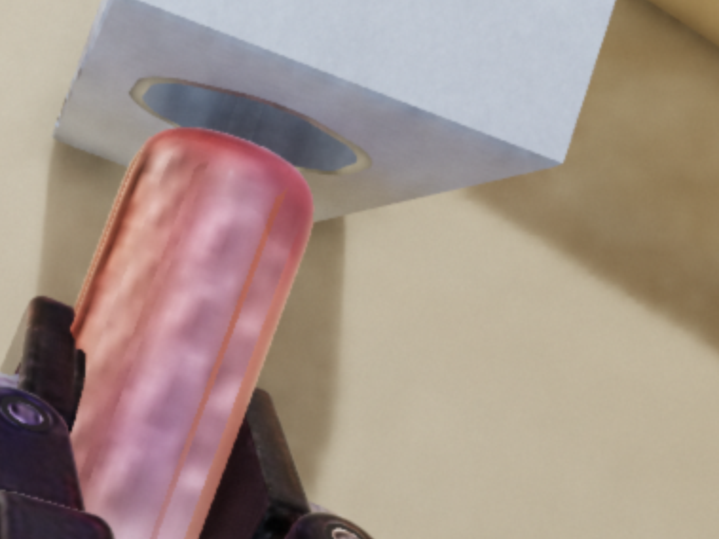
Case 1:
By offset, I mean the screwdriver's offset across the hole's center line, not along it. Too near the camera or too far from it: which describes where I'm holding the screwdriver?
Too near the camera.
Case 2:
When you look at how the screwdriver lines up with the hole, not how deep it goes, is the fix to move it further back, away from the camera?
Yes
